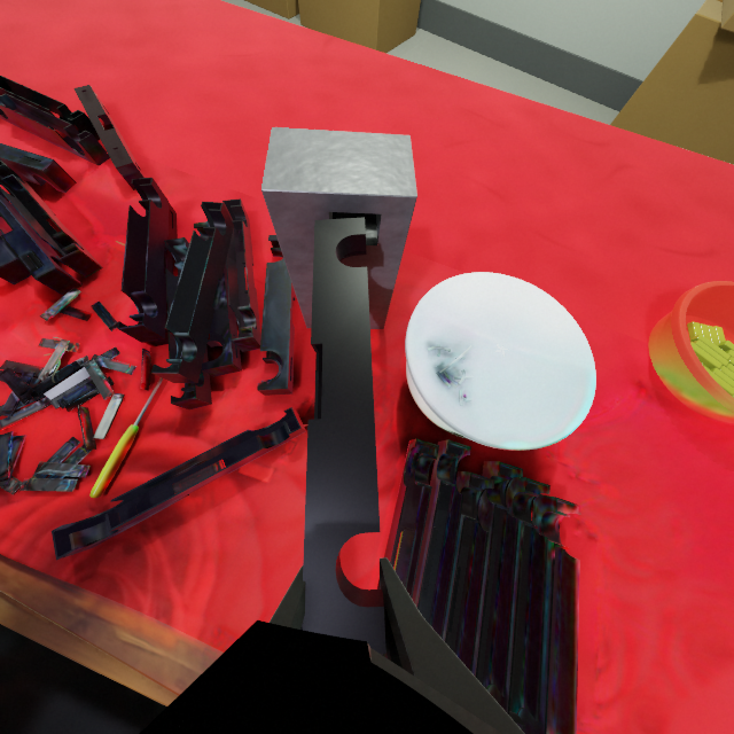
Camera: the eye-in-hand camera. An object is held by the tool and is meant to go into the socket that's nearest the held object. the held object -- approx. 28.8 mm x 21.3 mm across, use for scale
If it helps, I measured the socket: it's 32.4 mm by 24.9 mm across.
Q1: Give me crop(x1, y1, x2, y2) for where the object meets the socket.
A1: crop(210, 150, 460, 400)
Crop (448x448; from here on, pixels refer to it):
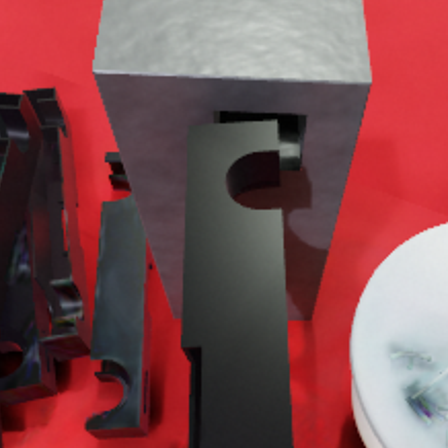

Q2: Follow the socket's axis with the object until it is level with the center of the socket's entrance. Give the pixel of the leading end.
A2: (237, 124)

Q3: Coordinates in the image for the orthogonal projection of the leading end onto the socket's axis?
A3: (259, 167)

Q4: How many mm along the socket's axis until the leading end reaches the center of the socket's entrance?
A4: 11.4 mm

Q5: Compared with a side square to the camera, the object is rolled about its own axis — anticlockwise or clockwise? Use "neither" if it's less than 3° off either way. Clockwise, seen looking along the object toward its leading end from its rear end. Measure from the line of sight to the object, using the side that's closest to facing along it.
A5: Anticlockwise

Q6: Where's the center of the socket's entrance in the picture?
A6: (259, 143)

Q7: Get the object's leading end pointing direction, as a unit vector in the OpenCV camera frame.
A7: [-0.04, -0.94, 0.33]

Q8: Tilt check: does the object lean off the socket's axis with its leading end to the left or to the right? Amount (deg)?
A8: Left, 1°

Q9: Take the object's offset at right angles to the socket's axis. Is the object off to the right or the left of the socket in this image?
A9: The left

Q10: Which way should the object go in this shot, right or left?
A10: It should go right.

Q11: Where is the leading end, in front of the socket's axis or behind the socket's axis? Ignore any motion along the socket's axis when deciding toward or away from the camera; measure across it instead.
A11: In front

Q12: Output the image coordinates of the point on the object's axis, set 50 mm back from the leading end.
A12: (238, 275)

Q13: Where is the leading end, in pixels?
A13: (236, 149)

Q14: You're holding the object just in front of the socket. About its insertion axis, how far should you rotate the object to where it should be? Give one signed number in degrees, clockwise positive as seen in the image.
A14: +5°

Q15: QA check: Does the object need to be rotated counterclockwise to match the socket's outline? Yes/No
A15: No
